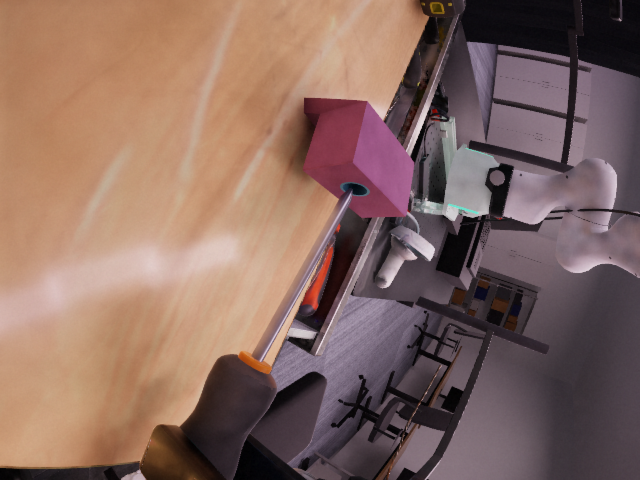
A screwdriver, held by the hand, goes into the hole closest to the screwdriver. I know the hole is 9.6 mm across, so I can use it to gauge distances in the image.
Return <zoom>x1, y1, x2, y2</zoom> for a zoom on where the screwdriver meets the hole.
<zoom>280, 130, 400, 250</zoom>
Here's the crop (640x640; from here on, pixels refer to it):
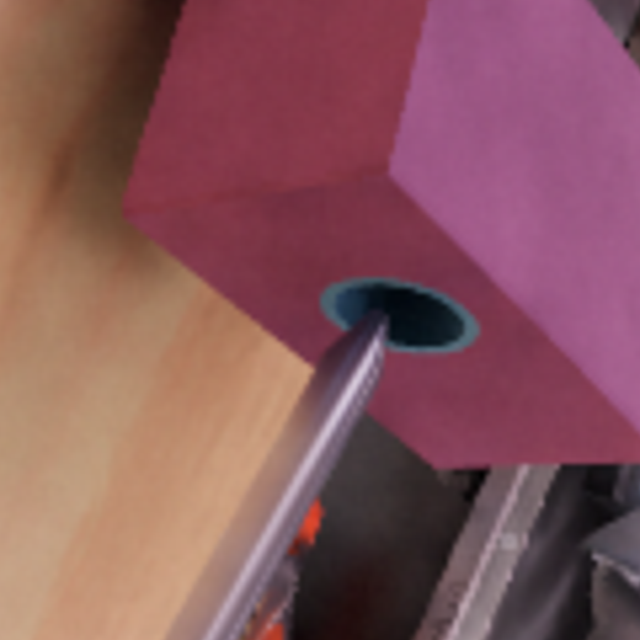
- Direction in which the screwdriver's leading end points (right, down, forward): [0.48, -0.84, 0.27]
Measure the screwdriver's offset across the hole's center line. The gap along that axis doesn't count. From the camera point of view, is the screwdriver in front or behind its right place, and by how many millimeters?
In front, 3 mm
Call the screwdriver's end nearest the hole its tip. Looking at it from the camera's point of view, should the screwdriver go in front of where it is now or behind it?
behind
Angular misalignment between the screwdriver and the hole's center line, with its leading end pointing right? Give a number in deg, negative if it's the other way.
+15
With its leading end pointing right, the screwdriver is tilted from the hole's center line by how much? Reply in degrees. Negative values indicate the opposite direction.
+15
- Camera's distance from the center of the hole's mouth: 12.5 cm
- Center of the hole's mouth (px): (398, 316)
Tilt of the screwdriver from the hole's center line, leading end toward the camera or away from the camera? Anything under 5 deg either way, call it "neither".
neither
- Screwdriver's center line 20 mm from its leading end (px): (244, 553)
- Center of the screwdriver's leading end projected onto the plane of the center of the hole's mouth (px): (384, 296)
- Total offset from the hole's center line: 3 mm
